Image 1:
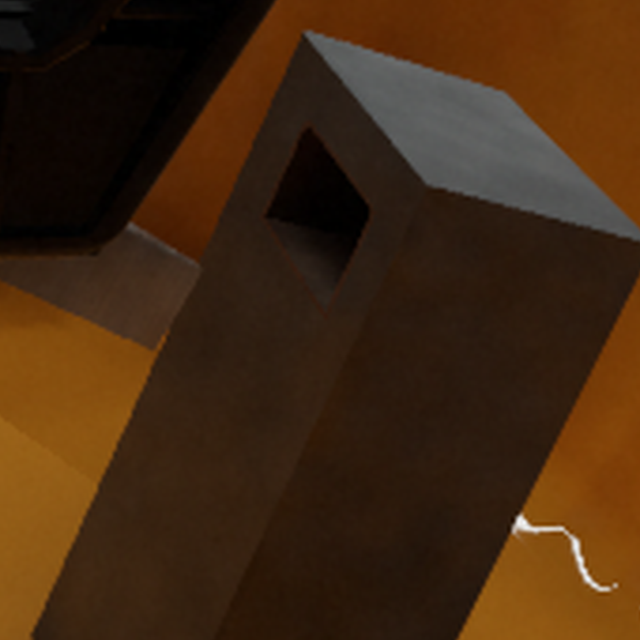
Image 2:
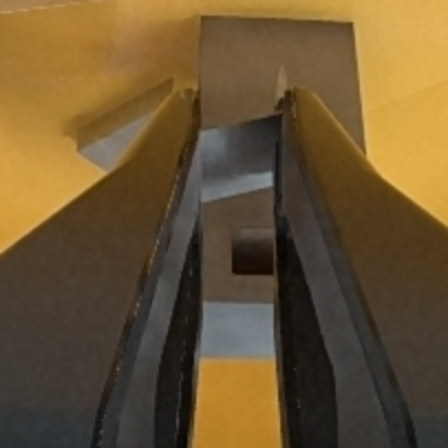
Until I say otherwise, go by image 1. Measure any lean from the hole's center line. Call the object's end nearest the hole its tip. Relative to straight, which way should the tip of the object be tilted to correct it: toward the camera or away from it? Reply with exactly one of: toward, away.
toward

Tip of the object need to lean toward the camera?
Yes

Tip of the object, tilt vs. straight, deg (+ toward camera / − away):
-7.9°

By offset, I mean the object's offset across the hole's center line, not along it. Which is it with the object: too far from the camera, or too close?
Too close to the camera, 5.3 mm.

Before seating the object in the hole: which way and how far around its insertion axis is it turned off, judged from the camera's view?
counterclockwise 14.7°

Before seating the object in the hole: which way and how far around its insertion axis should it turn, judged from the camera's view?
clockwise 14.7°

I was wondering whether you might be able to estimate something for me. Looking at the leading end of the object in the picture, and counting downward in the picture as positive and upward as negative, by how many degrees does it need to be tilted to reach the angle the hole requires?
-13.0°

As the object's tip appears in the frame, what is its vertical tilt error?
Tip tilted down

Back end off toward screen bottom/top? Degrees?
Toward screen top, 13.0°

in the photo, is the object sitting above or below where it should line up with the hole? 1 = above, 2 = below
2

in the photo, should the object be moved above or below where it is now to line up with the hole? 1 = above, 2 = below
1
